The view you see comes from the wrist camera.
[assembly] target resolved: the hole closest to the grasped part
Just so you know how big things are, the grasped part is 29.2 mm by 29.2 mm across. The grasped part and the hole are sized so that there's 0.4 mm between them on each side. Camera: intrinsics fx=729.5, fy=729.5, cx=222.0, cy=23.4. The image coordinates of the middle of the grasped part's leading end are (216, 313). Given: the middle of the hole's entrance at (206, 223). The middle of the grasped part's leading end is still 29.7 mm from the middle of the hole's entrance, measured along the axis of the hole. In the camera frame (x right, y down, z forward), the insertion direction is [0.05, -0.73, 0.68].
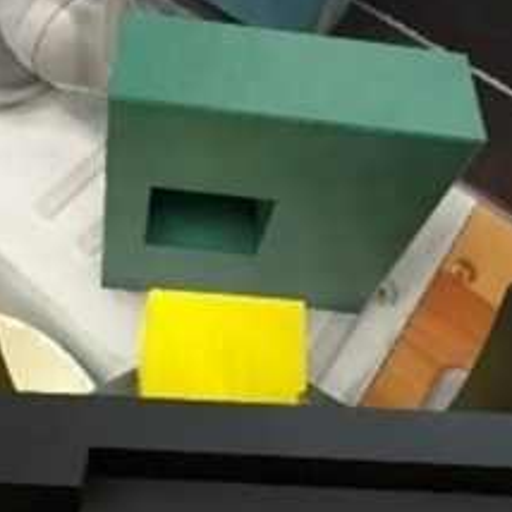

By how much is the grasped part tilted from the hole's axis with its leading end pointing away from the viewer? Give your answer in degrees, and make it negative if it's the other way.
-8.5
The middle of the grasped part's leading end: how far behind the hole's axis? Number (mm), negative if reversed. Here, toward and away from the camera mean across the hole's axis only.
-19.6
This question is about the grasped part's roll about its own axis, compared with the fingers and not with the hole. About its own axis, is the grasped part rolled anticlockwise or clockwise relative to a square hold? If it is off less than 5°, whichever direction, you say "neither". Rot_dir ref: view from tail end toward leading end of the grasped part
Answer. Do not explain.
Clockwise
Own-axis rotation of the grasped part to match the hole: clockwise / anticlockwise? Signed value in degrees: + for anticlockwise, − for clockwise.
1.2
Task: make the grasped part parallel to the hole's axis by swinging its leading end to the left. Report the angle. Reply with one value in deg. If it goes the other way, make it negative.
-0.7
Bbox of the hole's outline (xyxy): [143, 186, 277, 256]
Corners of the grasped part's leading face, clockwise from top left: (149, 288), (305, 301), (272, 333), (140, 323)
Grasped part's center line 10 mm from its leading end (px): (214, 367)
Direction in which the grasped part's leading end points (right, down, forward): [0.04, -0.82, 0.57]
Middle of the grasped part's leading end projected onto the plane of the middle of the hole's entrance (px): (223, 183)
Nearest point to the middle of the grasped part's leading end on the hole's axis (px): (198, 346)
